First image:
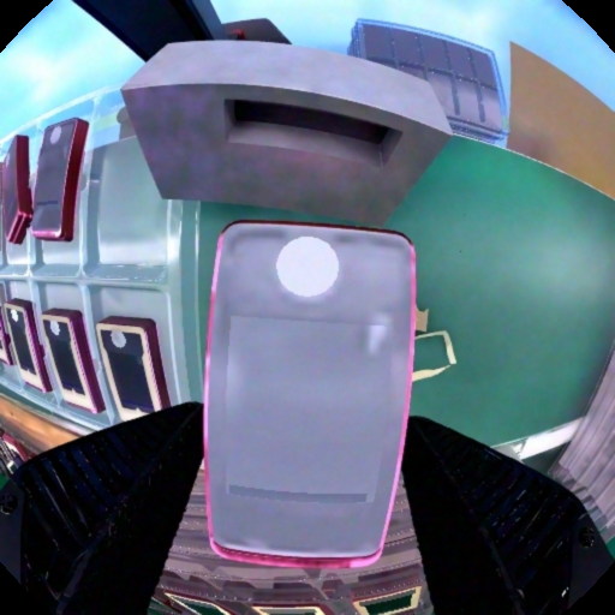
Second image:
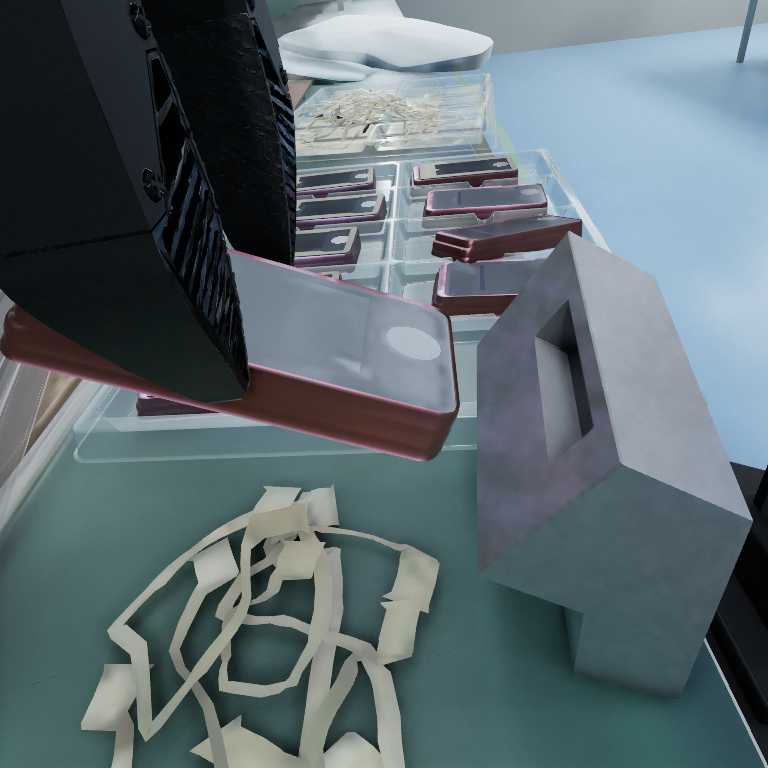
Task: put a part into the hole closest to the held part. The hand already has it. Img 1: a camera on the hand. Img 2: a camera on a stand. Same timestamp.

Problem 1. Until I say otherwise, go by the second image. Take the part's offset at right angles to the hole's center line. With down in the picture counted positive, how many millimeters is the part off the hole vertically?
14 mm

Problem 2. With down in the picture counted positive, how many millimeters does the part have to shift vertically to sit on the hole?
-14 mm

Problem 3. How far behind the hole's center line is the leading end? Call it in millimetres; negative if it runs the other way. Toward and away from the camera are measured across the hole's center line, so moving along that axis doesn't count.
3

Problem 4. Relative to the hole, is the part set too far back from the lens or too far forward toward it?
Too far back from the lens, 3 mm.
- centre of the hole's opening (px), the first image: [311, 131]
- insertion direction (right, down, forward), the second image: [0.90, 0.38, 0.22]

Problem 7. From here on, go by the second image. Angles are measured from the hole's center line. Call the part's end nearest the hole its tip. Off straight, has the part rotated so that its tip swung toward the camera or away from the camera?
Toward the camera

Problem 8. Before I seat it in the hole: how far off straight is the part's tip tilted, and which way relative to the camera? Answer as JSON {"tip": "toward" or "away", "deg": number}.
{"tip": "toward", "deg": 4}
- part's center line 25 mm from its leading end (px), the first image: [312, 320]

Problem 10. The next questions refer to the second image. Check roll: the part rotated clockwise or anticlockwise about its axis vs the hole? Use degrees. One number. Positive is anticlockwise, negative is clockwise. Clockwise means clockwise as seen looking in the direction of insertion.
9
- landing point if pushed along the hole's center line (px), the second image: [533, 419]
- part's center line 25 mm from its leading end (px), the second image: [359, 358]
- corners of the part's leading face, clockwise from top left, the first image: [227, 217], [409, 230], [391, 249], [241, 239]
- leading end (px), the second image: [446, 381]
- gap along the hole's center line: 29 mm
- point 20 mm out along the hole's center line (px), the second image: [498, 347]
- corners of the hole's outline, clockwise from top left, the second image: [568, 298], [593, 428], [549, 466], [534, 336]
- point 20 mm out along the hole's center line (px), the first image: [306, 176]
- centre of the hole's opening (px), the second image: [559, 375]

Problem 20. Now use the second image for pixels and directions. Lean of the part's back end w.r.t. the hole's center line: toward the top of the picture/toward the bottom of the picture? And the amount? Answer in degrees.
9° down

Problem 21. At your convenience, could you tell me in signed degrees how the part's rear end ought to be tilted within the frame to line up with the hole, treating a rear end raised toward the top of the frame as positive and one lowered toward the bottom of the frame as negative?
+9°
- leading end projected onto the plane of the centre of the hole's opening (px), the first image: [322, 164]
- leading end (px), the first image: [317, 233]
